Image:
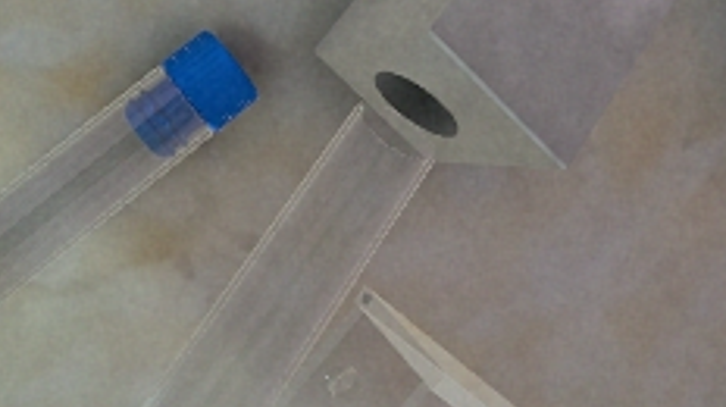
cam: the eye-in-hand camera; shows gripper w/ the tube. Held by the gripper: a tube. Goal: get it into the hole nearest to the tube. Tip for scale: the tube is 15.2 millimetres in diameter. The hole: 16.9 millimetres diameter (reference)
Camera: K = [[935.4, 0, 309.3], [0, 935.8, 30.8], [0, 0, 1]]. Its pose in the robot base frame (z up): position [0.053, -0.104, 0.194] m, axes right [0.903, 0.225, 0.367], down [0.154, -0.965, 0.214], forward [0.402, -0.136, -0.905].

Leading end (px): (395, 132)
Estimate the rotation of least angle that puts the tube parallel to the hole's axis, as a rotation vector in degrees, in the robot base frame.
[3, -2, 1]
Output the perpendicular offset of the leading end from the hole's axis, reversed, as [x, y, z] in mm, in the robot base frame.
[1.9, -2.8, -4.7]
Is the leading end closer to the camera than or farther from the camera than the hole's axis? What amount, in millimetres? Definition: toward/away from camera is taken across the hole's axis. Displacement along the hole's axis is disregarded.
5.8 mm closer
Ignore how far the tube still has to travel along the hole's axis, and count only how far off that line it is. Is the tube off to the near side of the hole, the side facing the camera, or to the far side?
near
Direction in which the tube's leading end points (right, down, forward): [0.57, -0.73, 0.39]
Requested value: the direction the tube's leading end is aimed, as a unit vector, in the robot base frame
[0.55, 0.78, -0.30]
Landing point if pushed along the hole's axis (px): (422, 95)
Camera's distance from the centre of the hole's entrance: 15.9 cm
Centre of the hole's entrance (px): (415, 104)
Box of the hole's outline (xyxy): [373, 71, 458, 137]
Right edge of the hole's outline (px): (456, 134)
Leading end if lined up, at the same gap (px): (389, 141)
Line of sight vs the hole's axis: 69.9 degrees
